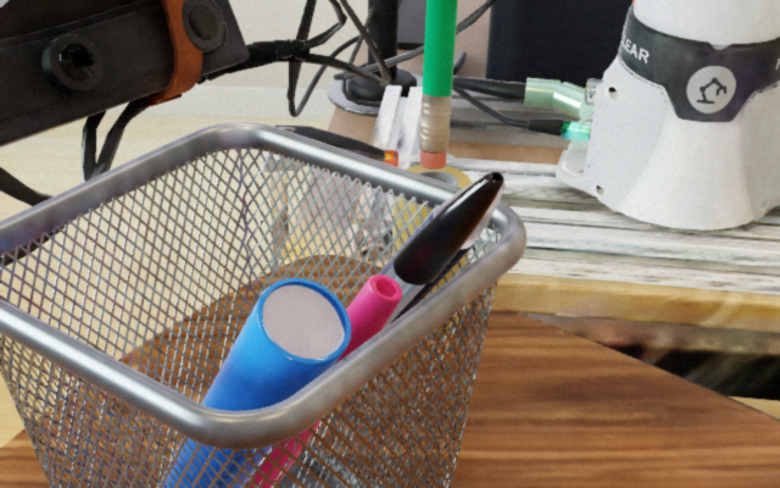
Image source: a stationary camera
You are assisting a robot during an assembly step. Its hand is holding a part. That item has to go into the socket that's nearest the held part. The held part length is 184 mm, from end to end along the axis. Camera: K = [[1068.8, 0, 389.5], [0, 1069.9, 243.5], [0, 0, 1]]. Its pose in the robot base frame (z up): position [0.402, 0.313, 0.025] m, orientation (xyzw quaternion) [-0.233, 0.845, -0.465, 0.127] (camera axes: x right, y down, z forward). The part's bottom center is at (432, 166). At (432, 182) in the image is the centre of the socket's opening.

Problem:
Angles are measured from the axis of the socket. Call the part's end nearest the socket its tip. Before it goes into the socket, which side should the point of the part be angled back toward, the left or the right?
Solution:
It should be angled back toward the right.
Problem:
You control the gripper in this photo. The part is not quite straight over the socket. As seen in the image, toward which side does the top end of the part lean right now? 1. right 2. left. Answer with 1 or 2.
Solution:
1
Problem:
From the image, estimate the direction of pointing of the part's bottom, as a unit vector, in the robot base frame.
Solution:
[-0.01, 0.09, -1.00]
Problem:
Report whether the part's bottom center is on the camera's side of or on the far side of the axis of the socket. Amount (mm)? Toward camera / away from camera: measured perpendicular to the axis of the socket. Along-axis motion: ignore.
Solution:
0.1 mm to the camera's side
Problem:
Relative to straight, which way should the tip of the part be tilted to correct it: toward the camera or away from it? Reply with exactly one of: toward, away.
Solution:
away
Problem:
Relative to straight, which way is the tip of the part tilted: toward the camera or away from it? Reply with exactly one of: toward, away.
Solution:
toward
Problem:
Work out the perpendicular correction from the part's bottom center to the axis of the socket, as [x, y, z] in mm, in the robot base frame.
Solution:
[0.0, -0.1, 0.0]
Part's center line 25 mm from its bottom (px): (437, 94)
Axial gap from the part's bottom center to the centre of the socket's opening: 6.1 mm
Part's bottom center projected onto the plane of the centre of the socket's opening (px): (432, 182)
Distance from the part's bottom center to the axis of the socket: 0.2 mm
